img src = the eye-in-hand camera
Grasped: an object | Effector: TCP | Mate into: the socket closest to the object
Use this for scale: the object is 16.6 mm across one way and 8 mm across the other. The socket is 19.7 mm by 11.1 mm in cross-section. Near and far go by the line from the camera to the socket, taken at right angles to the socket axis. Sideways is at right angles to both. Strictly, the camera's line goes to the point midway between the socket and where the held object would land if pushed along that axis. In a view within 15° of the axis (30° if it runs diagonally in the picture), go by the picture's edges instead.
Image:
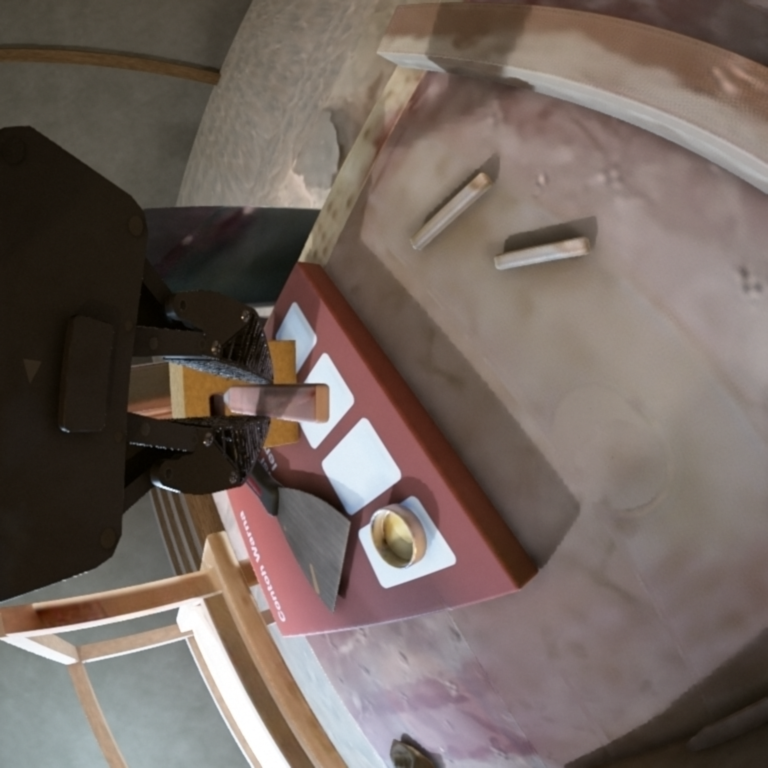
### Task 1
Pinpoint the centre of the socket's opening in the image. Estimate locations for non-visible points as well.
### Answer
[217, 408]
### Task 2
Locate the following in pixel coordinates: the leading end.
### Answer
[224, 397]
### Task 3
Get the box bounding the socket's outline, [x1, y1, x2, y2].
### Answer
[209, 393, 225, 422]
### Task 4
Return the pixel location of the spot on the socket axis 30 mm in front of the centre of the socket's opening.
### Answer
[232, 414]
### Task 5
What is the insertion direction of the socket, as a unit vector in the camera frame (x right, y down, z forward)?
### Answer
[-0.67, -0.08, 0.74]
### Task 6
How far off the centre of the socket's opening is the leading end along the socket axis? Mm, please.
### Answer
14.2 mm
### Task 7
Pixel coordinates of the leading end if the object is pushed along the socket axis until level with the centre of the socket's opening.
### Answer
[217, 395]
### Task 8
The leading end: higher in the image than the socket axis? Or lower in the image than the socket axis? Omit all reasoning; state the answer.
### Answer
Higher
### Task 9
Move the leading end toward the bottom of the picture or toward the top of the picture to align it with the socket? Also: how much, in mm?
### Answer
Down, 8.4 mm
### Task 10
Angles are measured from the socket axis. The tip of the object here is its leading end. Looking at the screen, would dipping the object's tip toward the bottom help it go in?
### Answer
No
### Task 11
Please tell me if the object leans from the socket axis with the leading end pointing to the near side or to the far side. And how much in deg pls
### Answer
Far side, 2 deg
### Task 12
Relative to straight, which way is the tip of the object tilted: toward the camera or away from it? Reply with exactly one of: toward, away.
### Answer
away
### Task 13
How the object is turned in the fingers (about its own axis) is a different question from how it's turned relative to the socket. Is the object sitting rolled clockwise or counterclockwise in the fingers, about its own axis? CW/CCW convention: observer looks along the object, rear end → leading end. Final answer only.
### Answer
Counterclockwise
